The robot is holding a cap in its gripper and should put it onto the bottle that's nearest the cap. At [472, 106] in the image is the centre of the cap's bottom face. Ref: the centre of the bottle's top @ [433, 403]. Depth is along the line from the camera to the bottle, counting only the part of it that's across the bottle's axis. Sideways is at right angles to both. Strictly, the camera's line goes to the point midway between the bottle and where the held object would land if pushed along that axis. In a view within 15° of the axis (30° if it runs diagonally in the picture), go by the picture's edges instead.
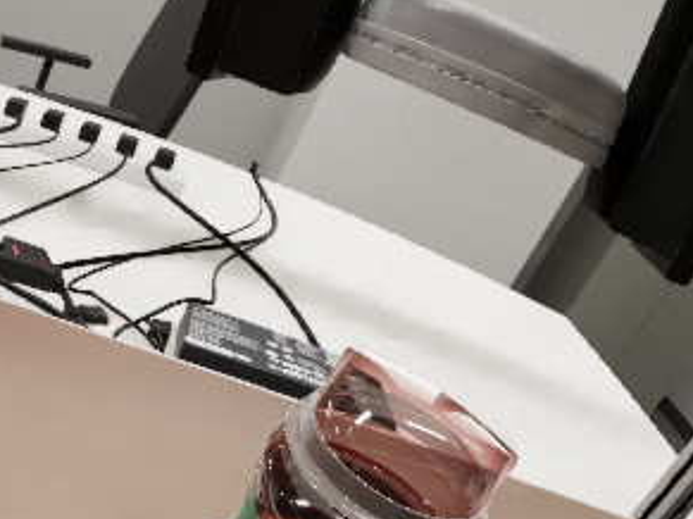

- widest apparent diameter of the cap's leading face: 284 px
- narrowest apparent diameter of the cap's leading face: 13 px
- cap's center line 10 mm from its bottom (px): [499, 44]
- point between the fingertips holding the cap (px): [441, 177]
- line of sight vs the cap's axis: 88.1 degrees
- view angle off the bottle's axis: 67.7 degrees
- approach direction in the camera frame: [-0.42, 0.75, 0.51]
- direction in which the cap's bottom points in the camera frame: [-0.33, 0.79, 0.52]
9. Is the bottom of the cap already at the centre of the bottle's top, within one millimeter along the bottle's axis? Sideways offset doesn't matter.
no
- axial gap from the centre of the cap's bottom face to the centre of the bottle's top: 45.7 mm
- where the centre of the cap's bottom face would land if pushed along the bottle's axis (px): [330, 360]
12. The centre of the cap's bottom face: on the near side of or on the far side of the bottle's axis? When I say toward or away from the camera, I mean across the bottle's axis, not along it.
near side
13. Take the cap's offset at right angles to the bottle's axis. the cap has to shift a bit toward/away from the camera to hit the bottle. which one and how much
away, 7.4 mm
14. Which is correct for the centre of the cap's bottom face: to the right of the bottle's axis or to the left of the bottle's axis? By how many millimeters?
left, 18.1 mm
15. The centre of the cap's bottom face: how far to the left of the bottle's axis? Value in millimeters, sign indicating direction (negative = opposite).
18.1
